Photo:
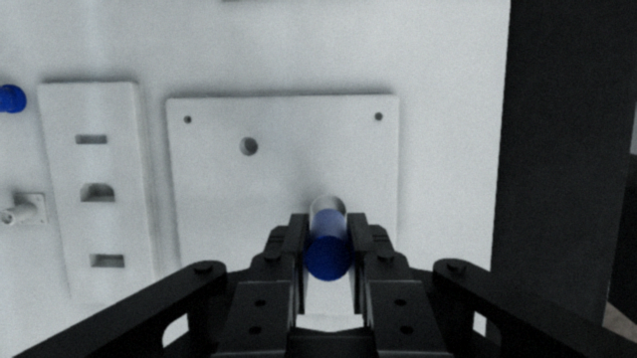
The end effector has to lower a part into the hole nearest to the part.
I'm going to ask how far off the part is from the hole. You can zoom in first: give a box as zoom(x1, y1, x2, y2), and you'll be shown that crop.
zoom(270, 180, 400, 310)
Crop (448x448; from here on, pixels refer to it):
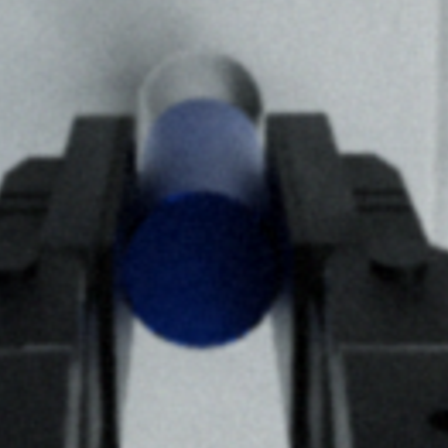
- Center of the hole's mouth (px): [200, 109]
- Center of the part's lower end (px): [202, 155]
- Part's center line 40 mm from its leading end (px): [200, 243]
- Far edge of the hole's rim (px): [187, 165]
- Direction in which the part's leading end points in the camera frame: [0.03, -0.12, 0.99]
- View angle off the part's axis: 13°
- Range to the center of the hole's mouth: 19.3 cm
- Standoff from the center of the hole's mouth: 10.1 mm
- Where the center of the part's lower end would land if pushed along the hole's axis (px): [207, 132]
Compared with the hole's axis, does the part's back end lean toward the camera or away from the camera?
Toward
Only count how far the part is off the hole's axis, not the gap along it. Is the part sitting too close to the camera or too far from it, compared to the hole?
Too far
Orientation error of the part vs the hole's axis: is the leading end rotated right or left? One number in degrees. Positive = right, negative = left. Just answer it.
-2
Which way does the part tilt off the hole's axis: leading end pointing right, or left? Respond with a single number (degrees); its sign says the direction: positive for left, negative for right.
2
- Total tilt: 6°
